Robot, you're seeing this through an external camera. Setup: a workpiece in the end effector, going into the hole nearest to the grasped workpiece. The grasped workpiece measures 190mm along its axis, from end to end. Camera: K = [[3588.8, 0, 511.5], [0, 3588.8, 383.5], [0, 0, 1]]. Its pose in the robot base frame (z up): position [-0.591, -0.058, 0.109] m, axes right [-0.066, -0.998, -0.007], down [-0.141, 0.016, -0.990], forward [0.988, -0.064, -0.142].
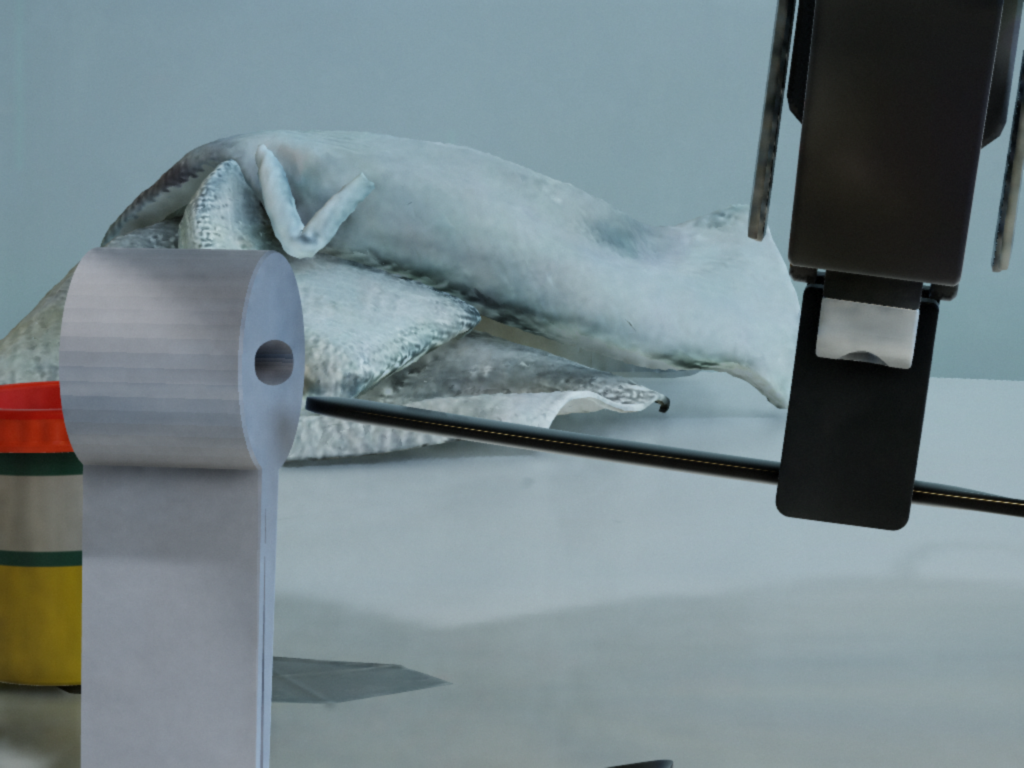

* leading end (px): [306, 402]
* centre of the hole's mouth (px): [274, 362]
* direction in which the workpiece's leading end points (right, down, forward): [-0.98, -0.14, 0.11]
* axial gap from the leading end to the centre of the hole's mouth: 5.8 mm
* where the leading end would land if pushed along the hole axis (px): [273, 402]
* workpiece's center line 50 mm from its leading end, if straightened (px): [599, 410]
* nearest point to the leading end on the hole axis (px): [307, 363]
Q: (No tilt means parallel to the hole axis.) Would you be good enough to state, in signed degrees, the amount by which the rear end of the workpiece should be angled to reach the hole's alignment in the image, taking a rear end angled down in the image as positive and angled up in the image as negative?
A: -6.5°
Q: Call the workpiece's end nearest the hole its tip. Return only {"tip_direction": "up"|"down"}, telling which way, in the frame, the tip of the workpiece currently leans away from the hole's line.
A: {"tip_direction": "up"}
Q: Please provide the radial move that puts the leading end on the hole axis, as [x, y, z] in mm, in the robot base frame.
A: [1.0, -0.3, 6.5]
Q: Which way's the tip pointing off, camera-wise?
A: Toward the camera.
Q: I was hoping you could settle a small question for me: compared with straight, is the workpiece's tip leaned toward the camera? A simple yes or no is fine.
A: Yes
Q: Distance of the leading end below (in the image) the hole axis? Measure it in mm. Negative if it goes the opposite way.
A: +6.6
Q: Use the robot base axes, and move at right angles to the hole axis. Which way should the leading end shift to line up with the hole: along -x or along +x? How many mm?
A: +x, 1.0 mm
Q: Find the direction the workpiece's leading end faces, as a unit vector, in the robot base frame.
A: [0.20, 0.97, 0.13]
